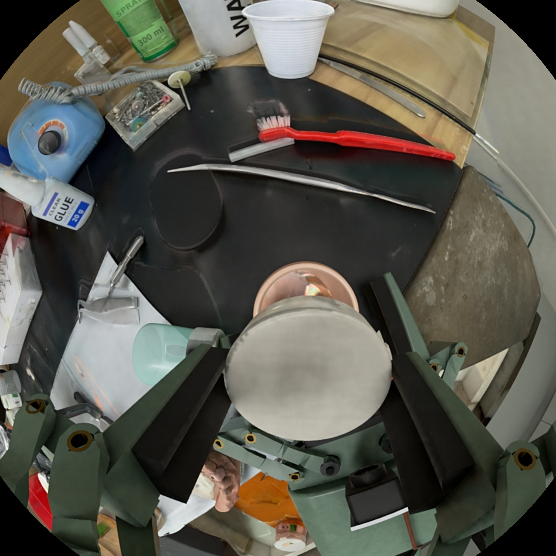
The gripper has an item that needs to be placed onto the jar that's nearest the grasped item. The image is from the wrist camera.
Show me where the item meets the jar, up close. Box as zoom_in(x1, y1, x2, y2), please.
zoom_in(150, 170, 440, 460)
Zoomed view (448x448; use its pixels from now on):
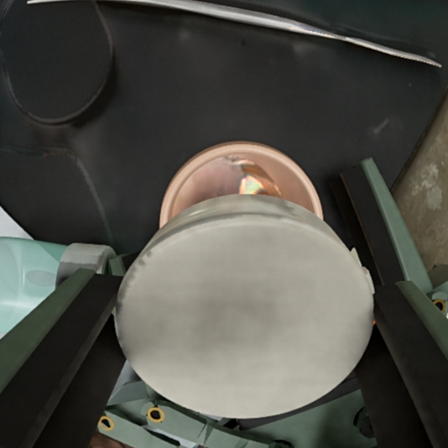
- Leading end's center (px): (244, 297)
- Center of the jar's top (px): (241, 226)
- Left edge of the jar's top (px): (158, 226)
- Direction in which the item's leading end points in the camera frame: [0.11, -0.22, 0.97]
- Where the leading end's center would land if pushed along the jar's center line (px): (243, 284)
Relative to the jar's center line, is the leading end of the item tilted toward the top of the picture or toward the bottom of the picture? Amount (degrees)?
18.8 deg up
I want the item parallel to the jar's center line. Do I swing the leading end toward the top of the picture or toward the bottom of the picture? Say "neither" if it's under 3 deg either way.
Down
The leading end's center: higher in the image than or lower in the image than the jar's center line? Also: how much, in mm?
17.4 mm lower
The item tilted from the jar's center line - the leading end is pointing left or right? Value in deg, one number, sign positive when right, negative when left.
0.9
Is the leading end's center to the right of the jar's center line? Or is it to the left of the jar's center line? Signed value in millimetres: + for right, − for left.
0.6
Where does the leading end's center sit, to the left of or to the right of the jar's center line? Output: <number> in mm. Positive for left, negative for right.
-0.6
